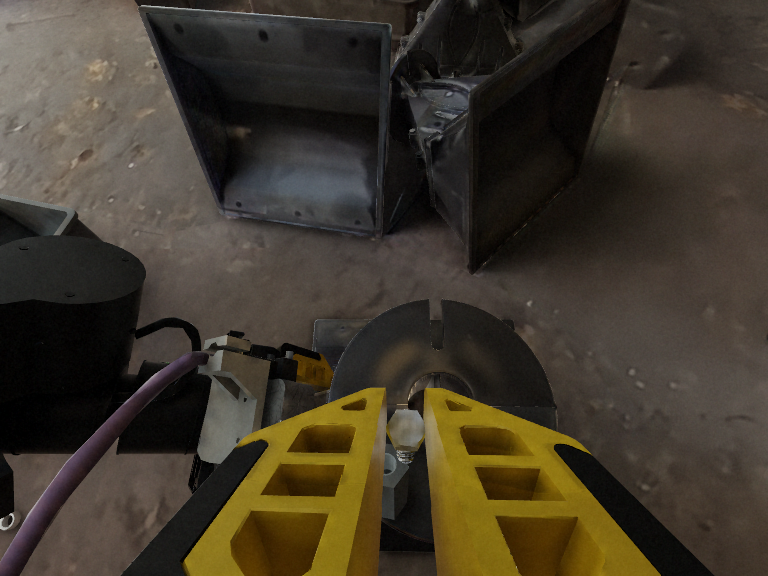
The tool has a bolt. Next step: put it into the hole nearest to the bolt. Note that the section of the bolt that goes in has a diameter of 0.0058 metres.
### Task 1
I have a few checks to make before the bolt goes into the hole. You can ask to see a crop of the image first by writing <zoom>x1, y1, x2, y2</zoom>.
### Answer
<zoom>320, 380, 450, 510</zoom>
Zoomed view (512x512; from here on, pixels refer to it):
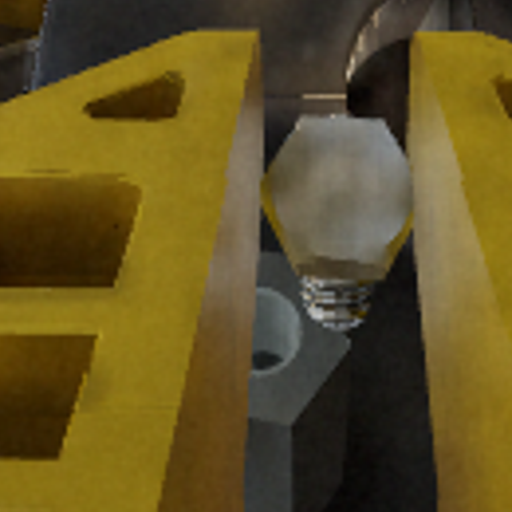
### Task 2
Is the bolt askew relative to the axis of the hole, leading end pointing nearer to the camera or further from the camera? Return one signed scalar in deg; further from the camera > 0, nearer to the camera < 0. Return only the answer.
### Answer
5
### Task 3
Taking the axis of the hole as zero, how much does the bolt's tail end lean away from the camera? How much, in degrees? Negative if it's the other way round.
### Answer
-5
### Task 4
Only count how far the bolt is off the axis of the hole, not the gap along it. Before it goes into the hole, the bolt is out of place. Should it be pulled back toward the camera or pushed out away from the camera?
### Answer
Pushed out
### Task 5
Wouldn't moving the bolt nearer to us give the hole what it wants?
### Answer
No
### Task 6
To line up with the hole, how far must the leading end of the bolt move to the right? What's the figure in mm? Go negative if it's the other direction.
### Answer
-6.8
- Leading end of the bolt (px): (338, 293)
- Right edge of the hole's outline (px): (295, 331)
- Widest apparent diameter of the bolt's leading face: 77 px
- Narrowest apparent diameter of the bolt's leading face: 72 px
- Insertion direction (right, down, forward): [0.02, 0.74, 0.68]
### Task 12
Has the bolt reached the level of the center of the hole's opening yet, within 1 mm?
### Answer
No
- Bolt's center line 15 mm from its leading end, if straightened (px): (341, 210)
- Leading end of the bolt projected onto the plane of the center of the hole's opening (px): (334, 370)
